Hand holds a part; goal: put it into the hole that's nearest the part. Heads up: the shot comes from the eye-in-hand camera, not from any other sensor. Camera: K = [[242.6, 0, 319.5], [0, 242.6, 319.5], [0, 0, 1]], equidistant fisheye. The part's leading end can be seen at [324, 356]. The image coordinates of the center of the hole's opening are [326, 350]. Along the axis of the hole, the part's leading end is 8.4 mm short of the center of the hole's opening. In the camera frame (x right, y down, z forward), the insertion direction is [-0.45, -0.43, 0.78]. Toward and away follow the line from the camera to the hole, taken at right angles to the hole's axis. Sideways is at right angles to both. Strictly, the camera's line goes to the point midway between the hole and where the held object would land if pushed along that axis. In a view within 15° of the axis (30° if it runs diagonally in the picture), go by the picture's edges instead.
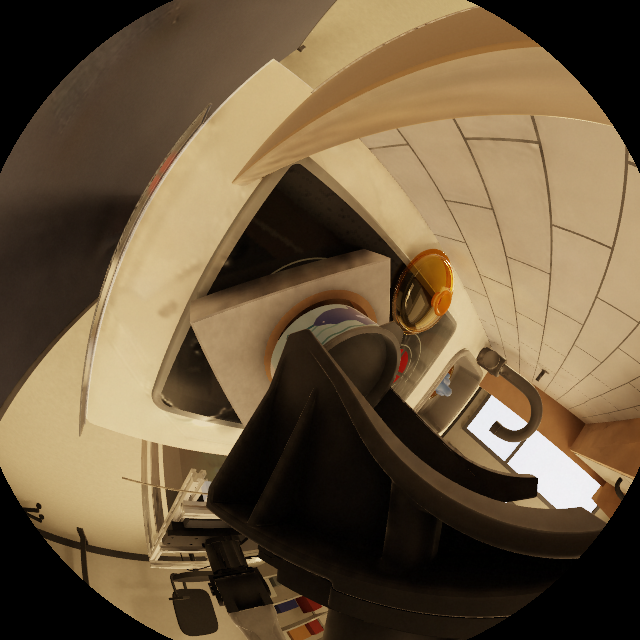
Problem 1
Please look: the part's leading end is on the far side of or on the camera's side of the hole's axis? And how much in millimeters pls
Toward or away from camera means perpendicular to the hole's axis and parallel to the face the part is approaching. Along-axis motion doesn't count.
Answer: 5.6 mm to the camera's side
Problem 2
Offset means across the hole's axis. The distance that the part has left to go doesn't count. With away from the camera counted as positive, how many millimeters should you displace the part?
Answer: 5.6 mm
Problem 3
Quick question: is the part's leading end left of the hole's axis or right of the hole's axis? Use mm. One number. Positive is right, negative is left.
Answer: -3.4
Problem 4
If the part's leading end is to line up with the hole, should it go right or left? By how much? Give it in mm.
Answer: 3.4 mm right
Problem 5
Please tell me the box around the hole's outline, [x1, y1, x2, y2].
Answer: [273, 298, 371, 393]
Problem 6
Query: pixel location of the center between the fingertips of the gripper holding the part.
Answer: [341, 358]
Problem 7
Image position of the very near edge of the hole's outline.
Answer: [296, 315]
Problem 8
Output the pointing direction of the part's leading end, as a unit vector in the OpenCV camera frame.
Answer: [-0.47, -0.42, 0.78]
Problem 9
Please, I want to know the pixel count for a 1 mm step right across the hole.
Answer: 1.6
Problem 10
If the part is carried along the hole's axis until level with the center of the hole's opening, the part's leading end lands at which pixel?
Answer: [317, 349]
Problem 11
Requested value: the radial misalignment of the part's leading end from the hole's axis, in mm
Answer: 6.6
